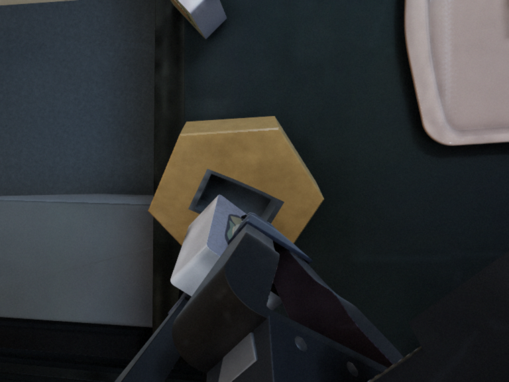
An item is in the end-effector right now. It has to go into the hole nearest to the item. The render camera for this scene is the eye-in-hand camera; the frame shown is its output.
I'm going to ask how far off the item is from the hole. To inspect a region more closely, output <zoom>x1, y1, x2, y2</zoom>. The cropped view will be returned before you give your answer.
<zoom>160, 110, 320, 270</zoom>
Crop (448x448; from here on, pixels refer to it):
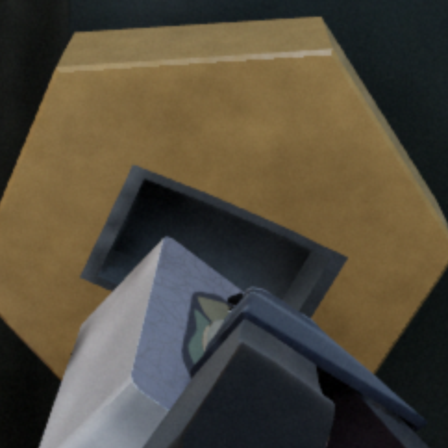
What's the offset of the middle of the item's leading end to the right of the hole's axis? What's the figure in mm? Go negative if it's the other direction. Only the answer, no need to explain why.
0
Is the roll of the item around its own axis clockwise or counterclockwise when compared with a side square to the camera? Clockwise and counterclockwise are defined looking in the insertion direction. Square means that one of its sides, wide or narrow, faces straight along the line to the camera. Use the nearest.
Clockwise
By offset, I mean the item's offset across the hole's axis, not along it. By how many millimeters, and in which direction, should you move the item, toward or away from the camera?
2 mm away from the camera
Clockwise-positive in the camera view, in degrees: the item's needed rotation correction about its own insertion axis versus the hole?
-14.6°
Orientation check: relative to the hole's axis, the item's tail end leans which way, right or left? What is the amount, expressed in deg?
Left, 3.2 degrees
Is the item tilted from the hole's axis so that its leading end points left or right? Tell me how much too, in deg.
Right, 3.2 degrees
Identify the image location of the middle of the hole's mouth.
(214, 267)
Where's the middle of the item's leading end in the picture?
(213, 342)
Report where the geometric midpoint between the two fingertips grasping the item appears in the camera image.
(217, 401)
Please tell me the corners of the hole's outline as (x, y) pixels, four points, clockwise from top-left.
(145, 176), (331, 256), (275, 349), (96, 278)
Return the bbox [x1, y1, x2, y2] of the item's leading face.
[83, 232, 340, 439]
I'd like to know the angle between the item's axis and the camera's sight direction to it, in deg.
35.3 degrees
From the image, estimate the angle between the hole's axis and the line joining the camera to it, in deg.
30.3 degrees
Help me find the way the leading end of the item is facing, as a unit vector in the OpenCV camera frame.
[0.02, -0.47, 0.88]
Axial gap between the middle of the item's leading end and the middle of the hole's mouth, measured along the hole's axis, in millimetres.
28 mm
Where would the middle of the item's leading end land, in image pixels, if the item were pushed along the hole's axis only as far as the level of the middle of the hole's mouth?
(215, 257)
